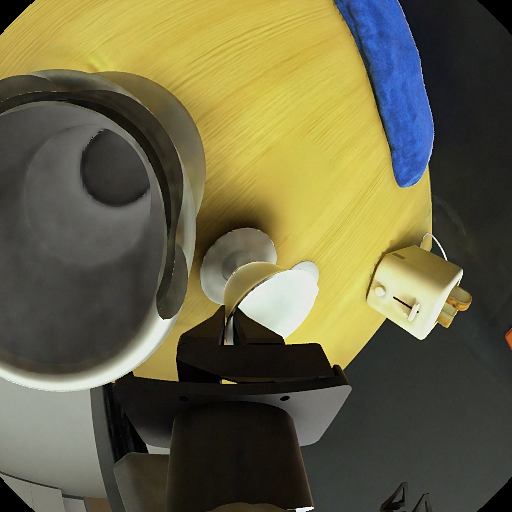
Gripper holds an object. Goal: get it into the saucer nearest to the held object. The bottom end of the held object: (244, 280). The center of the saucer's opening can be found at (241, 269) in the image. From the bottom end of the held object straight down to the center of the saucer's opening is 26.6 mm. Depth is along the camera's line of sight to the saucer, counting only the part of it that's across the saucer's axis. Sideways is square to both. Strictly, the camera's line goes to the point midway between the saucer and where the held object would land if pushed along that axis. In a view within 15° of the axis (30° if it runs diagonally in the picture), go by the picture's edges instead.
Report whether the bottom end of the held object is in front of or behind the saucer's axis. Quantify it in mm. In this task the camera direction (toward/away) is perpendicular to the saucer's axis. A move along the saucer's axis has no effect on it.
In front, 10 mm
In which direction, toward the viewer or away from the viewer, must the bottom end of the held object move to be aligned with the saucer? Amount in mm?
Away, 10 mm
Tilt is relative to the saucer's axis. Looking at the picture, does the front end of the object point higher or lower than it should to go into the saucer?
higher
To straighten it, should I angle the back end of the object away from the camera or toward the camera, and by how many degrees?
Toward the camera, 4.8 degrees
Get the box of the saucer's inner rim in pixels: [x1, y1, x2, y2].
[203, 231, 274, 303]
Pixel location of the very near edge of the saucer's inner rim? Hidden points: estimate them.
(216, 244)
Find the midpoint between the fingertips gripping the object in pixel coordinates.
(228, 311)
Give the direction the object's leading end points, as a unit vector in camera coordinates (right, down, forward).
[-0.50, -0.48, 0.72]
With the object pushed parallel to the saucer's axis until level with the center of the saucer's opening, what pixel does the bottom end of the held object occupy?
(232, 268)
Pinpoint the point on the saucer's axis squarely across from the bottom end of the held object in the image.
(253, 281)
